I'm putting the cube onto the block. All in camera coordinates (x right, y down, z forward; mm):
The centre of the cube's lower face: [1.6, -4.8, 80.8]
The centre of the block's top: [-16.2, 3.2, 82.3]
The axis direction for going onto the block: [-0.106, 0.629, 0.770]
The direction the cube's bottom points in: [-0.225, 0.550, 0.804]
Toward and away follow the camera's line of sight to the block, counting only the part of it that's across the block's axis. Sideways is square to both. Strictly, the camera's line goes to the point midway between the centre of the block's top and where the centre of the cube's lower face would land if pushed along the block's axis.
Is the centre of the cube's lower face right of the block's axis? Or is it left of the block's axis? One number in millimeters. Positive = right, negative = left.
+17.1
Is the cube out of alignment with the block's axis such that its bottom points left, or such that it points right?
left
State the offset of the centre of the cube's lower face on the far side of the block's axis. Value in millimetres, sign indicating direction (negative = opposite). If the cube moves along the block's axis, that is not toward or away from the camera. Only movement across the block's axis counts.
+5.0
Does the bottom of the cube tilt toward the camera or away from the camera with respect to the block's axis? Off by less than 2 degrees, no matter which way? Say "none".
away
